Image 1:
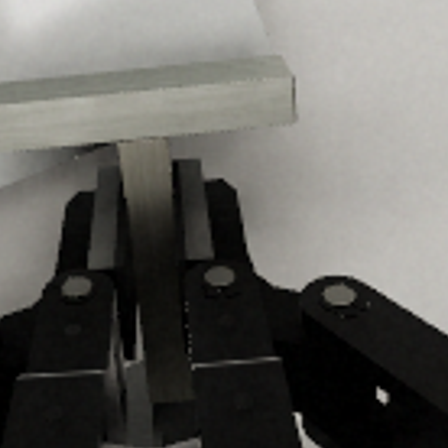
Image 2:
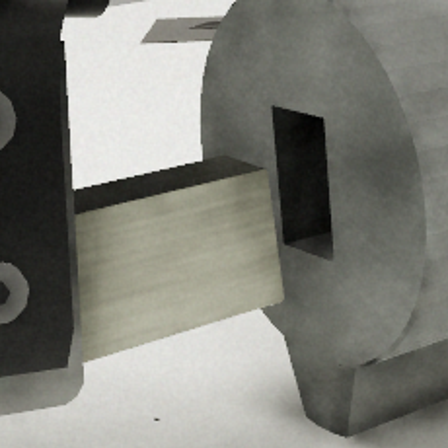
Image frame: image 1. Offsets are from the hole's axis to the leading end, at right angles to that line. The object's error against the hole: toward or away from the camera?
Away
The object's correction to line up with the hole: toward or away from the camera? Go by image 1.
Toward
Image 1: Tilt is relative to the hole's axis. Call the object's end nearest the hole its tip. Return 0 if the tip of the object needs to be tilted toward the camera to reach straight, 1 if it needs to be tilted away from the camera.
1
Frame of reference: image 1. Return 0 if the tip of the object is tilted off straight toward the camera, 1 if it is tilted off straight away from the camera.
0
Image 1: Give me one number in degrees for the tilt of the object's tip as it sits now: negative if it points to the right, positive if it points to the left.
+4°
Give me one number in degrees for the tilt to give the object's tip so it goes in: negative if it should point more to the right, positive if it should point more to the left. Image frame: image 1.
-4°
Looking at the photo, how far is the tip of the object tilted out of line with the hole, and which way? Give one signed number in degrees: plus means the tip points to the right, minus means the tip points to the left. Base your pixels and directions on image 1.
-4°
